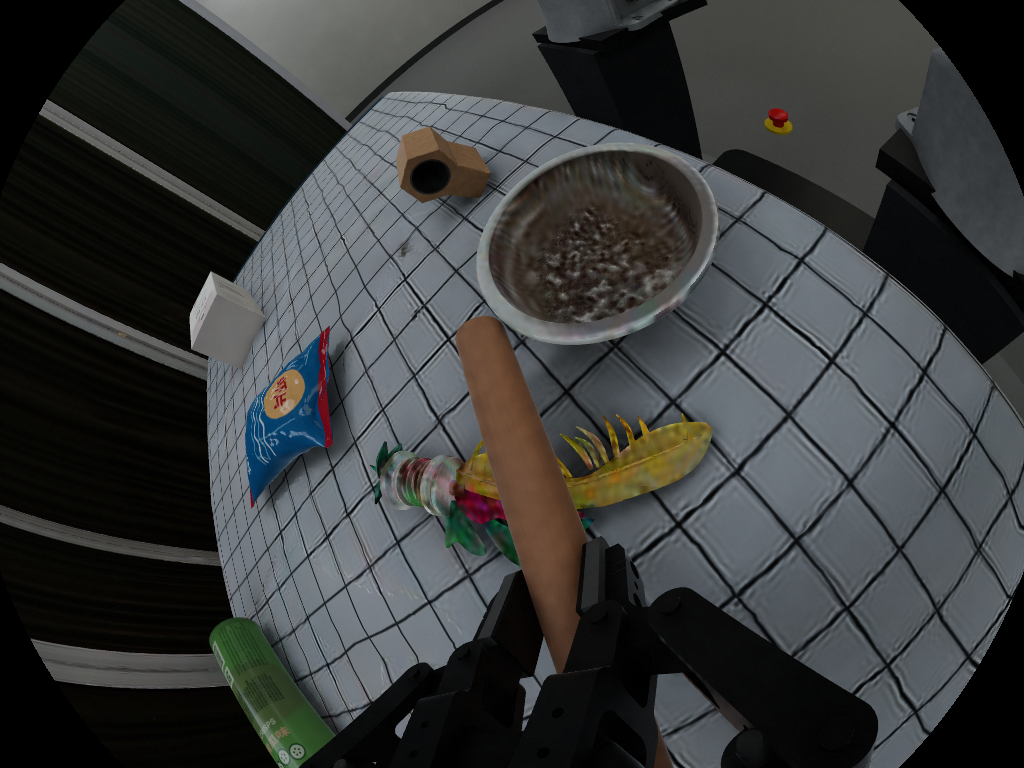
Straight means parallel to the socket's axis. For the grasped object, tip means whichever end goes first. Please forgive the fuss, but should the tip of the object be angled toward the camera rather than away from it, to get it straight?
Yes
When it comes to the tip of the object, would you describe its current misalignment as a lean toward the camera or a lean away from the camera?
Away
